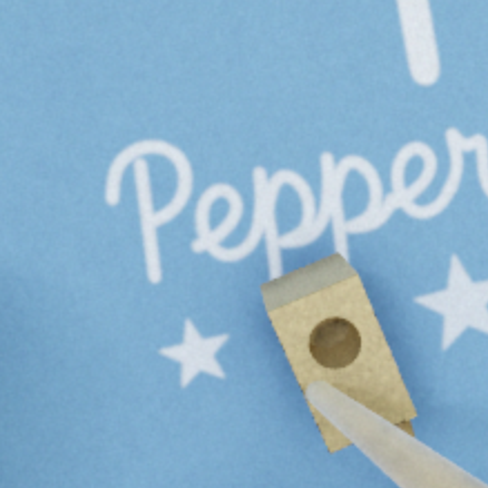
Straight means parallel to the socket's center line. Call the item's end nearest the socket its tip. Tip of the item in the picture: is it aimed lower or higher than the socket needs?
lower
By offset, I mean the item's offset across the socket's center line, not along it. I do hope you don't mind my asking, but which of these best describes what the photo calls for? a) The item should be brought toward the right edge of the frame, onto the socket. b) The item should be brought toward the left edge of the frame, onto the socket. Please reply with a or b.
a
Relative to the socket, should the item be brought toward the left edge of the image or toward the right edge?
It should be brought toward the right edge.
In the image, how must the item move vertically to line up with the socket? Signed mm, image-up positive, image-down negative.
+6.1 mm
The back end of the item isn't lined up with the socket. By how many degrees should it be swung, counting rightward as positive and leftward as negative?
-3°
